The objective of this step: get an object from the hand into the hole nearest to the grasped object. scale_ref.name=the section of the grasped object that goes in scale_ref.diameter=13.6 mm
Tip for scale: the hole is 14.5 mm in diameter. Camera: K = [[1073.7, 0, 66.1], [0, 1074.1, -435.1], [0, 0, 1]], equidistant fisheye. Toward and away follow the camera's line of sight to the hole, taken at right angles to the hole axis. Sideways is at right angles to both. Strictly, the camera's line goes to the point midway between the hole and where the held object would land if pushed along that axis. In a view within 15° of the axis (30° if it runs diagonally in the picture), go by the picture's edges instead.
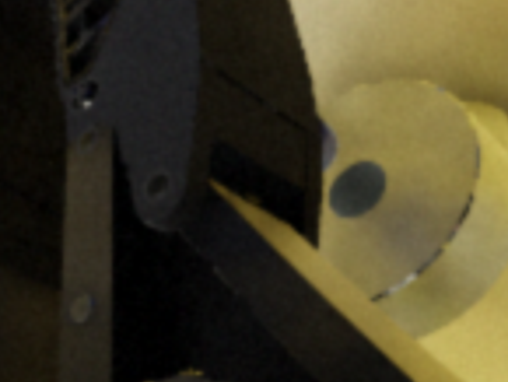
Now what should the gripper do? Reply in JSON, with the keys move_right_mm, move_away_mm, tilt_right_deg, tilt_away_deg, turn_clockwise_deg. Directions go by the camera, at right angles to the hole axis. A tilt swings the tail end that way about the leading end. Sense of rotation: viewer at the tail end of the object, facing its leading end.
{"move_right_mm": 0.2, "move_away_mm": -6.0, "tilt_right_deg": 0, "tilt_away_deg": -9, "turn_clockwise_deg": 0}

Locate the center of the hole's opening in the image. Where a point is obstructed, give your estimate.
(356, 189)

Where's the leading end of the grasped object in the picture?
(323, 162)

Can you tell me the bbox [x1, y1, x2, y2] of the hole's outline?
[328, 160, 386, 218]

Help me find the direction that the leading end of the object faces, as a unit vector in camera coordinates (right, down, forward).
[0.68, 0.73, 0.09]

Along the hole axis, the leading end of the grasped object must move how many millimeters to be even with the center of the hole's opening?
8 mm

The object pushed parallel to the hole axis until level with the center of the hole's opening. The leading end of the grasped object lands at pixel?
(341, 177)
